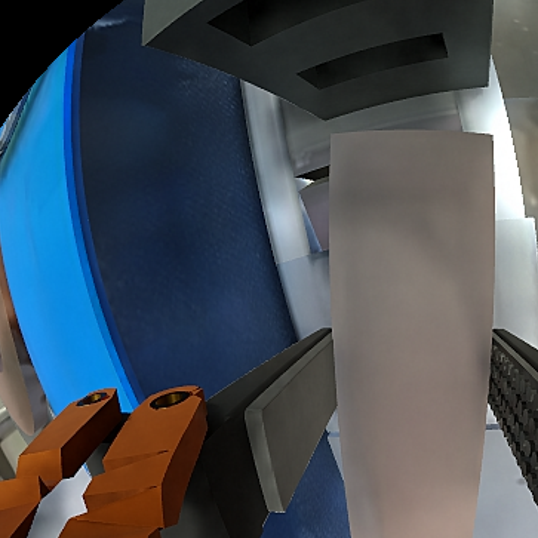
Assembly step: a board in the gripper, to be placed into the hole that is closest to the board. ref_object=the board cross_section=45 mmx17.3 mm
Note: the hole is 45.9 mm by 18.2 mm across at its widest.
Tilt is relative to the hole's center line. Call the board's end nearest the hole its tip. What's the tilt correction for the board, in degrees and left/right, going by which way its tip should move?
9.4° left

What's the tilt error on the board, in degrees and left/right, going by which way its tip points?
9.4° right

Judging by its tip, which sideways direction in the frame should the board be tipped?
Left

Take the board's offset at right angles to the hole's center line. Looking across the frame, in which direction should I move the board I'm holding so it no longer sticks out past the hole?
To the left.

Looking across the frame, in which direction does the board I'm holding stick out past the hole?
To the right.

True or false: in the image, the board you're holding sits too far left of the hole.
False

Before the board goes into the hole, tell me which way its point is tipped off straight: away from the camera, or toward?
Away

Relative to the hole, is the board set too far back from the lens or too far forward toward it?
Too far forward toward the lens, 2.4 mm.

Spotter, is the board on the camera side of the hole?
Yes

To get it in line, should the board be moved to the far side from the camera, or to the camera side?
To the far side from the camera, 2.4 mm.

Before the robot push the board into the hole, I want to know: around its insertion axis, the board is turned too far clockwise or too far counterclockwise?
Too far clockwise
